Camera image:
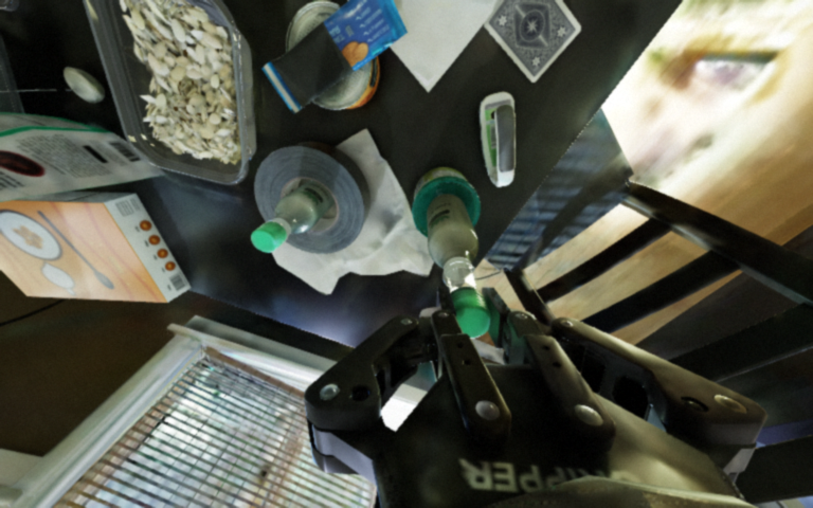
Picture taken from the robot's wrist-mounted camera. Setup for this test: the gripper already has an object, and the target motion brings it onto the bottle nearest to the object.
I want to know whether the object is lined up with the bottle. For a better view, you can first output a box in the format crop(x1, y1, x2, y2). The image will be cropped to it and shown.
crop(410, 250, 520, 360)
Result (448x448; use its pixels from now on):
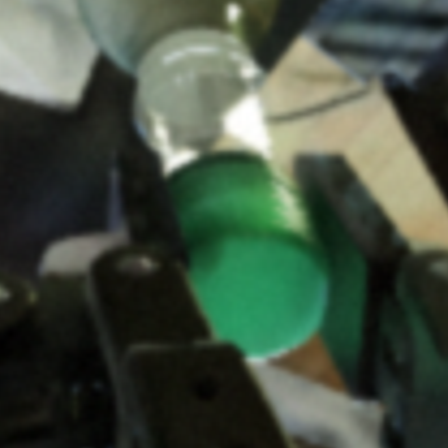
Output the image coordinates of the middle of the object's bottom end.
[225, 213]
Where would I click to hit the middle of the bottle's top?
[216, 173]
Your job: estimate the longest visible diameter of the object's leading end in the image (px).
156 px
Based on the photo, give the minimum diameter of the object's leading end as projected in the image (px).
123 px
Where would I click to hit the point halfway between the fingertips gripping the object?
[222, 204]
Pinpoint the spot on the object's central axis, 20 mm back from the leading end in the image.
[246, 296]
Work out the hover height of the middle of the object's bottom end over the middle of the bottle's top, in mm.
10.1 mm
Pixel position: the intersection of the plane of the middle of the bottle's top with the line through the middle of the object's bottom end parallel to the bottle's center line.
[216, 173]
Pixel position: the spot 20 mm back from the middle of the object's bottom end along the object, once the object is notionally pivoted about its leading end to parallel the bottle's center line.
[244, 305]
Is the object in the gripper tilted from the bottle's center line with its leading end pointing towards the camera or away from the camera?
Away
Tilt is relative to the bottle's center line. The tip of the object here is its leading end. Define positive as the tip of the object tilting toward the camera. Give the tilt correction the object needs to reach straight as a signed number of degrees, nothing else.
5
